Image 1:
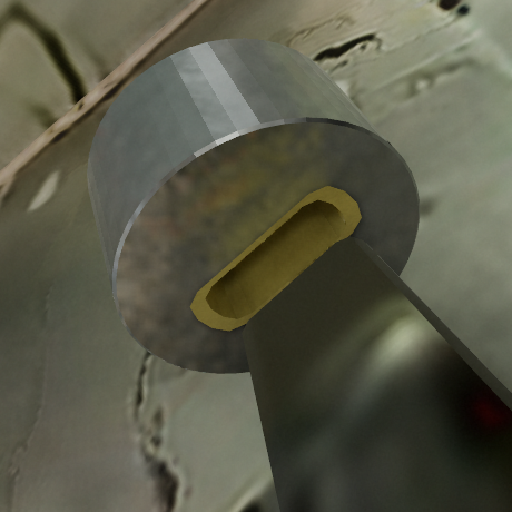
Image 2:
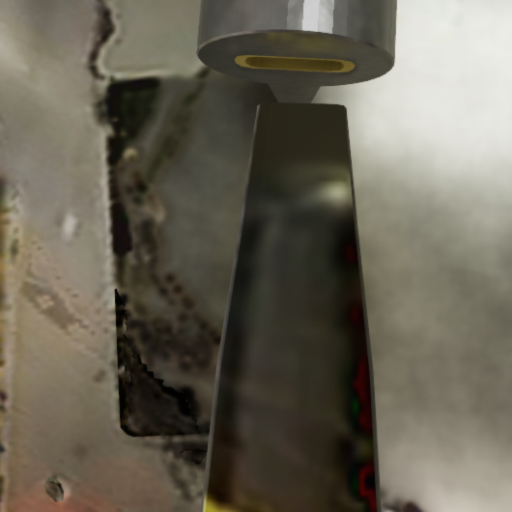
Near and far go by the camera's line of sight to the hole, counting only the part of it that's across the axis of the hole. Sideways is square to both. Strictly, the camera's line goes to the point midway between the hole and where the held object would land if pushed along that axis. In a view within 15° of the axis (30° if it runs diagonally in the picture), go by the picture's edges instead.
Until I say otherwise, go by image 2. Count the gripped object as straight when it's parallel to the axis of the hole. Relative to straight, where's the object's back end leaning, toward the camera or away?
It's leaning toward the camera.
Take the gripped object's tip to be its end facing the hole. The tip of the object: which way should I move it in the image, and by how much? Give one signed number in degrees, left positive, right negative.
-1.8°
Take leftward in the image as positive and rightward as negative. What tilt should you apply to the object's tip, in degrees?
-1.8°
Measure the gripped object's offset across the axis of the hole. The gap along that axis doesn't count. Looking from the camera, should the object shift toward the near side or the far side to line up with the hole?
Far side
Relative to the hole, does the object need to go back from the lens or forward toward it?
Back from the lens, 3 mm.
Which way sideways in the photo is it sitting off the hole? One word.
right
